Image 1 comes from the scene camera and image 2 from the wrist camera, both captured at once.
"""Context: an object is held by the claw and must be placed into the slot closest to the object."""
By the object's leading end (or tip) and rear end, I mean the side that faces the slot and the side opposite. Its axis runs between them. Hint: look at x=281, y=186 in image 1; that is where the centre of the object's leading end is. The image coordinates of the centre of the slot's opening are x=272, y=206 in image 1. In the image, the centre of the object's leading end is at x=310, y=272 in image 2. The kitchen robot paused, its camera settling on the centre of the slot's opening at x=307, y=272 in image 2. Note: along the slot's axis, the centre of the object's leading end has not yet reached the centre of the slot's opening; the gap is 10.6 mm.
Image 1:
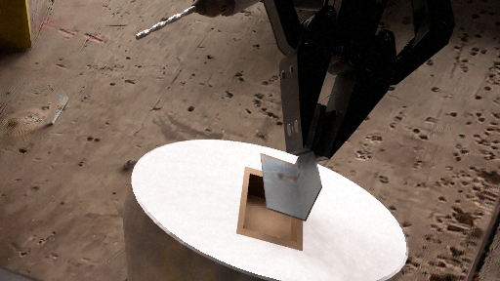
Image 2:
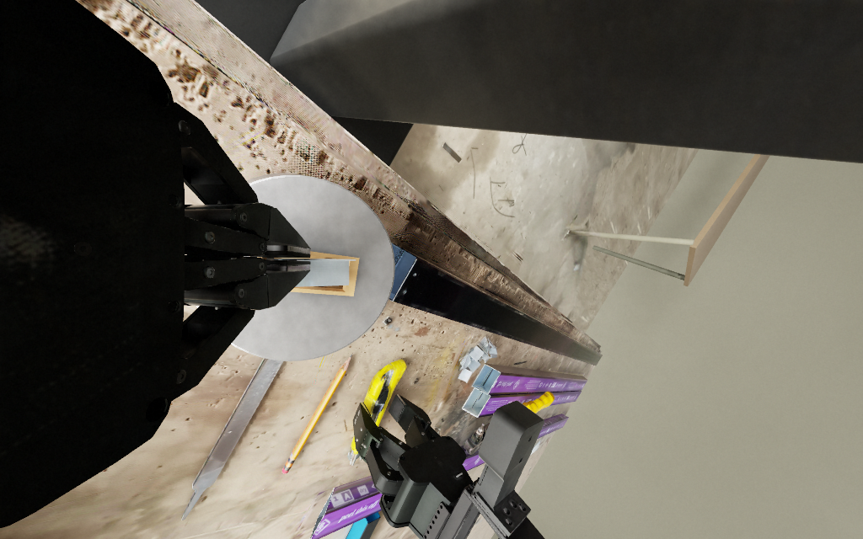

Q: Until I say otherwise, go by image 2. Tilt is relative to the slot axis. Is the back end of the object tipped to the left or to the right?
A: right
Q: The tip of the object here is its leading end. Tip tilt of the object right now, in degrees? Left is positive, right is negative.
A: +3°
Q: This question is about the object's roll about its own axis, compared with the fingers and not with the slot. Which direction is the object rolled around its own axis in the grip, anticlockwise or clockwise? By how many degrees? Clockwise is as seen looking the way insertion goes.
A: 1 deg anticlockwise
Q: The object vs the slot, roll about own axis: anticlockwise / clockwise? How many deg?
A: 7 deg anticlockwise
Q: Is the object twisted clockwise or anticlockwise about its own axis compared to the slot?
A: anticlockwise
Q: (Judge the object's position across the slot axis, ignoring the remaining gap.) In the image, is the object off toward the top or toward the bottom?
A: Top
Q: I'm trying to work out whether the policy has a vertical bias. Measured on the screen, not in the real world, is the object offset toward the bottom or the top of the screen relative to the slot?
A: Top
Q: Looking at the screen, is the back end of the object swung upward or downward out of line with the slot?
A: upward
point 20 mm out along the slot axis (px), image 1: x=284, y=165
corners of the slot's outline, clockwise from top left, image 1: x=249, y=173, x=297, y=186, x=296, y=242, x=243, y=228
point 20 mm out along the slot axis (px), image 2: x=309, y=277
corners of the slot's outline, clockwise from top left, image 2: x=263, y=249, x=350, y=260, x=345, y=292, x=258, y=285
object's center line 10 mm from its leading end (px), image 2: x=312, y=273
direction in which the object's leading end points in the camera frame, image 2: [-0.50, -0.03, 0.86]
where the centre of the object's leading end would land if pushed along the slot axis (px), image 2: x=309, y=270
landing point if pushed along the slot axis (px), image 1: x=275, y=207
